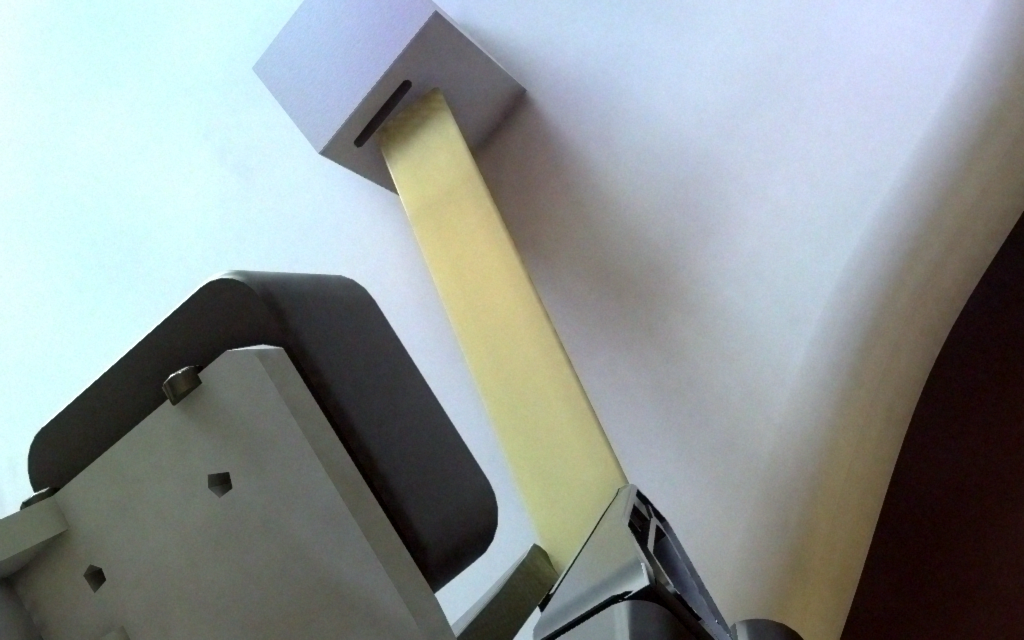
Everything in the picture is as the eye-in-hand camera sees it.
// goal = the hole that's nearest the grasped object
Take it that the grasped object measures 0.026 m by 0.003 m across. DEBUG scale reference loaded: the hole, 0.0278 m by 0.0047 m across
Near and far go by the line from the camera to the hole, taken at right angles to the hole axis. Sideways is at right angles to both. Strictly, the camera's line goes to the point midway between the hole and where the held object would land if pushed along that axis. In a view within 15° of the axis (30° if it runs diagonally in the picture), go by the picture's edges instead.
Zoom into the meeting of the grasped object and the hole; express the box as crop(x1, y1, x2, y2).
crop(270, 0, 590, 320)
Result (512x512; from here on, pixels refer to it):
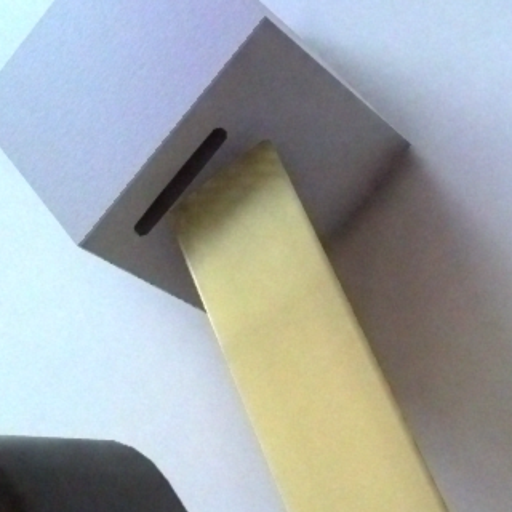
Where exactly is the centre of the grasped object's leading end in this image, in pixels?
(219, 179)
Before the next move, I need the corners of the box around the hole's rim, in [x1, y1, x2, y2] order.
[133, 127, 226, 236]
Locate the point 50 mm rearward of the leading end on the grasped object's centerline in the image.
(300, 362)
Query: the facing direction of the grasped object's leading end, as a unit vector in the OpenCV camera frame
[-0.36, -0.79, 0.50]
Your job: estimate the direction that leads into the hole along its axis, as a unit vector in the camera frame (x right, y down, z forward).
[-0.56, -0.67, 0.48]
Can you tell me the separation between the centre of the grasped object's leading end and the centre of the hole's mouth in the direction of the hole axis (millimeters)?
5 mm
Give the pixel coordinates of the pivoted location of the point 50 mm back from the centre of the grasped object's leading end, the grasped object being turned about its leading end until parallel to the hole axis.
(357, 332)
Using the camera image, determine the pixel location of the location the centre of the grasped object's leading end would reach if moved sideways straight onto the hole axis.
(192, 196)
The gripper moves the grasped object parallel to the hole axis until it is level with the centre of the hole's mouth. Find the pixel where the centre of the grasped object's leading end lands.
(207, 166)
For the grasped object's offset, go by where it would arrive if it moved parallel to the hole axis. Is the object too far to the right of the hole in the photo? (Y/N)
Y
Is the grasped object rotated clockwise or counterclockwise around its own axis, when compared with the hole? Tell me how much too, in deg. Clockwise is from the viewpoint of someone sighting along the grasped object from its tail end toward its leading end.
Clockwise, 5°
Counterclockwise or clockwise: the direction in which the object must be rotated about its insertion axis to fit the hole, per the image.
counterclockwise
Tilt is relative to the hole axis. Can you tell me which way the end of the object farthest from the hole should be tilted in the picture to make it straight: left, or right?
Right
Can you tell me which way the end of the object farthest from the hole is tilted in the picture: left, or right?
Left
